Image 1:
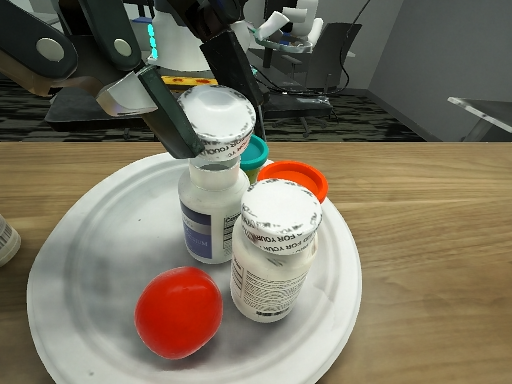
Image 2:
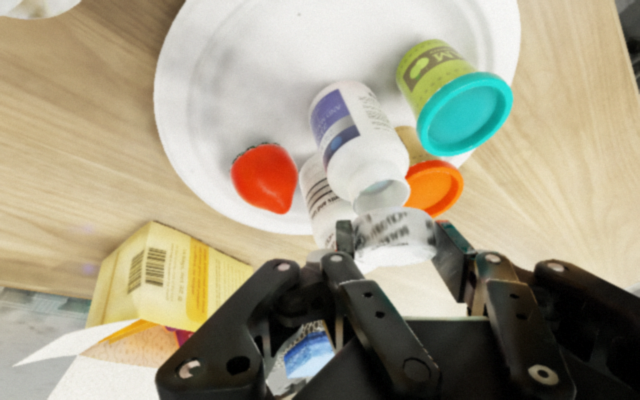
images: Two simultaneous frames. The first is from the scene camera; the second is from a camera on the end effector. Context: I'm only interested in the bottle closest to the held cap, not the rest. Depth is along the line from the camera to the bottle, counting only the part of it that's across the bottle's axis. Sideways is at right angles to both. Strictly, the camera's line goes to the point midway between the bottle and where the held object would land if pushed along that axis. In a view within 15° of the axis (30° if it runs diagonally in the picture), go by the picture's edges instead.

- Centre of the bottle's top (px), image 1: (214, 156)
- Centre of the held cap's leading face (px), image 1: (214, 134)
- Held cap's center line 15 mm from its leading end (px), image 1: (216, 113)
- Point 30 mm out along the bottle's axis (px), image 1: (213, 105)
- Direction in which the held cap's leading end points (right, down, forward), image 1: [-0.21, 0.46, 0.86]
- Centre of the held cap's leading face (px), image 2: (391, 221)
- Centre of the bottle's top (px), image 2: (381, 199)
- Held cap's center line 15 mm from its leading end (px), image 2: (393, 251)
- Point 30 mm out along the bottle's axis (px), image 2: (402, 247)
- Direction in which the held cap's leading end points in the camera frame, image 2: [0.00, -0.91, 0.42]
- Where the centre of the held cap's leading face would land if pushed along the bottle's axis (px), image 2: (381, 199)
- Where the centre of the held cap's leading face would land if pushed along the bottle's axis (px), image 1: (214, 156)

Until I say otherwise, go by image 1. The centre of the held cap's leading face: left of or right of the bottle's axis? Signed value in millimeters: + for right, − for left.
0.2

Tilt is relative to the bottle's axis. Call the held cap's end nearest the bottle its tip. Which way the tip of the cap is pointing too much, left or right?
It points too much to the left.

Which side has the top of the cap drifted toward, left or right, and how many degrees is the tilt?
Right, 4°

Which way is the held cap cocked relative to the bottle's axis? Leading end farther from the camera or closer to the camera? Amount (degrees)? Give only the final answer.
Farther, 20°

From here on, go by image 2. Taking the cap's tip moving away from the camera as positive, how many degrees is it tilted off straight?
-11°

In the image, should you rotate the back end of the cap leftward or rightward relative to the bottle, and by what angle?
Rightward, 17°

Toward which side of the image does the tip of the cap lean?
Right
